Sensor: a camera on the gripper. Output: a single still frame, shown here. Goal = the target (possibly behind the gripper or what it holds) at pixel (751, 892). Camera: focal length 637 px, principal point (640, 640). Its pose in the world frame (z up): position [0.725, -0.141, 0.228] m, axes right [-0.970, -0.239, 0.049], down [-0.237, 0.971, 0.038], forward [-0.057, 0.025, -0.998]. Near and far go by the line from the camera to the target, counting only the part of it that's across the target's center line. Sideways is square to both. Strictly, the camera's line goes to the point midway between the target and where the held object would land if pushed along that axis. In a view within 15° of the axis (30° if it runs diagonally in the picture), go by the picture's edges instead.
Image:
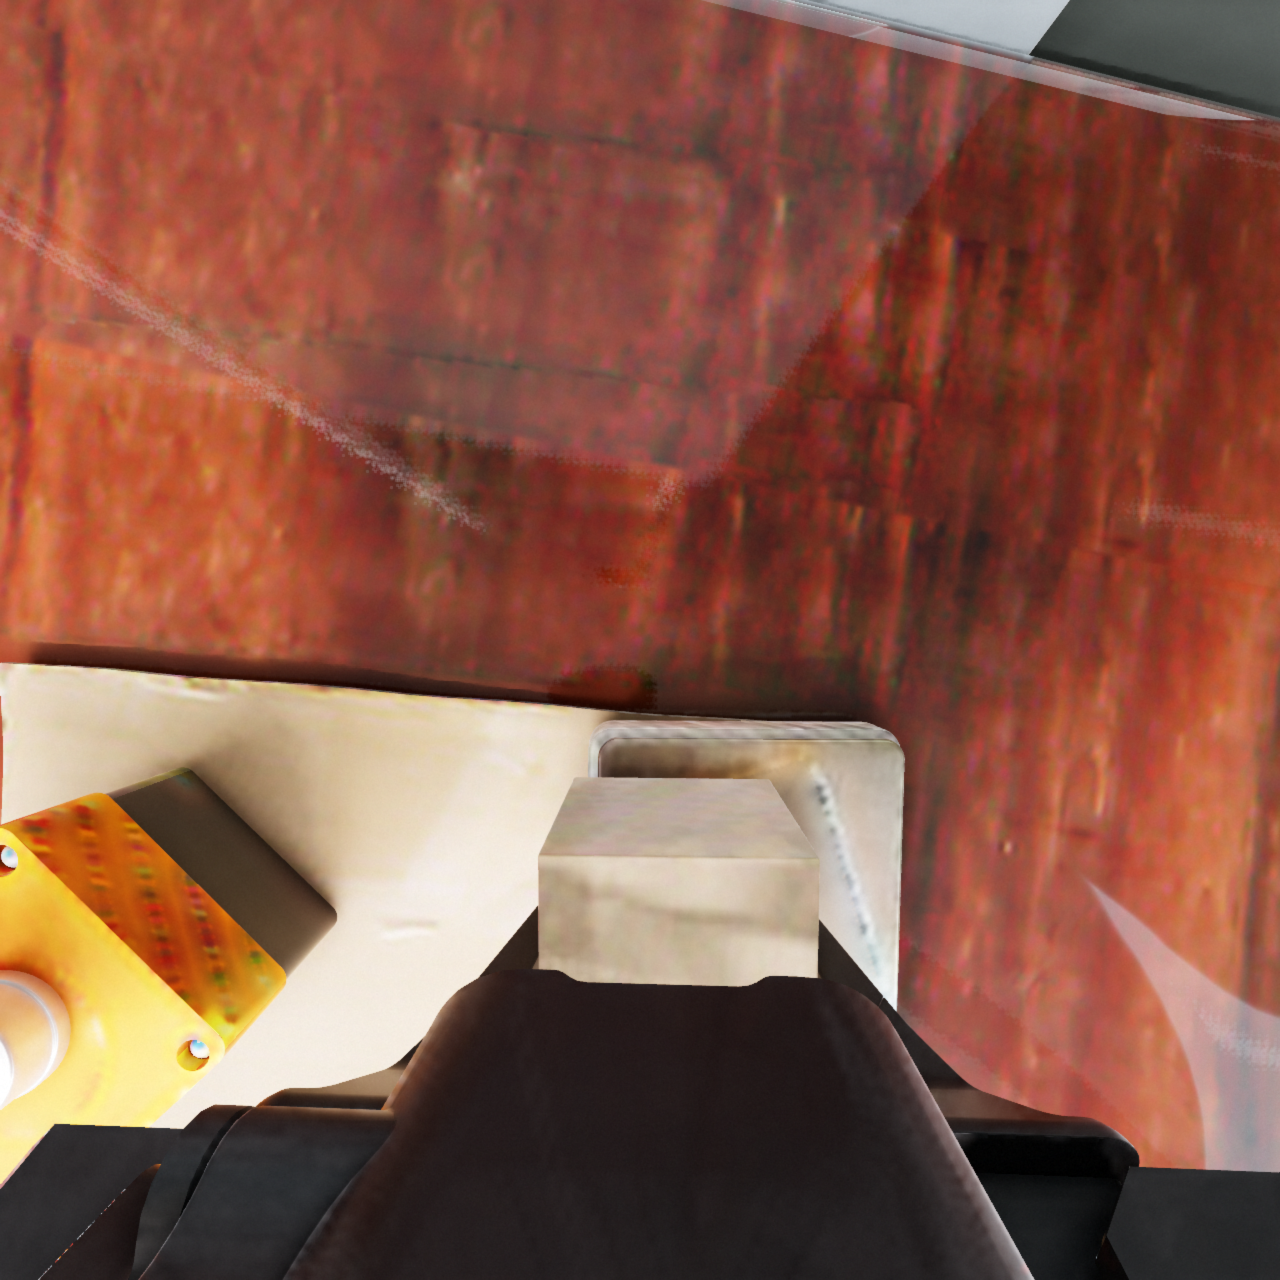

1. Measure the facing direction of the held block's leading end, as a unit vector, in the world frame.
[-0.07, -0.04, -1.00]

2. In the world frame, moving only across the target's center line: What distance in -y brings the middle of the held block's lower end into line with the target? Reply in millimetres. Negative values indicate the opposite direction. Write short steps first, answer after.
Move right ≈ 21.4 mm, along [-0.82, -0.57, 0.00]
Move away from the camera ≈ 20.1 mm, along [-0.57, 0.82, 0.00]
y: 21.4 × -0.57 + 20.1 × 0.82 = 4.3 mm
Answer: -4.3

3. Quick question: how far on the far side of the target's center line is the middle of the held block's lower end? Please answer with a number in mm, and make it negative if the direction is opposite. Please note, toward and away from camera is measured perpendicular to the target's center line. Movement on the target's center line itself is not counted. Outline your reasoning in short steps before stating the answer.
Leading end at (670, 873), target at (751, 892)
Gap along the axis ≈ 10.5 mm
Pushed straight on, it lands at (667, 860)
Its miss has a component of 60.8 px towards the camera
Scale that way ≈ 3.02 px/mm
Offset = 60.8 / 3.02 = 20.1 mm
Answer: -20.1

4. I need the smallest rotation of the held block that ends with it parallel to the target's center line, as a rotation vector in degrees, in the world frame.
[2, -4, 0]

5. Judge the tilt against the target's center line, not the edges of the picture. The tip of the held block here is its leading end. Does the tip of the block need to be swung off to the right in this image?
No.

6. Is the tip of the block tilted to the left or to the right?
The tip is tilted to the right.

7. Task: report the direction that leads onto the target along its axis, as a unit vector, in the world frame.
[0.00, 0.00, -1.00]

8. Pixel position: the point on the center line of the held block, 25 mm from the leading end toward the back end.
(673, 913)

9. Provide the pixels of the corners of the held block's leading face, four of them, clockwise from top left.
(573, 776), (769, 778), (766, 969), (574, 965)

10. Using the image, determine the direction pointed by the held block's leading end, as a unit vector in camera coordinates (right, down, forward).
[0.03, -0.06, 1.00]

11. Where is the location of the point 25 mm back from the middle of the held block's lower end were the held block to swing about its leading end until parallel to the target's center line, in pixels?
(679, 911)

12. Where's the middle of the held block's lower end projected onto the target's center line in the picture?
(758, 907)
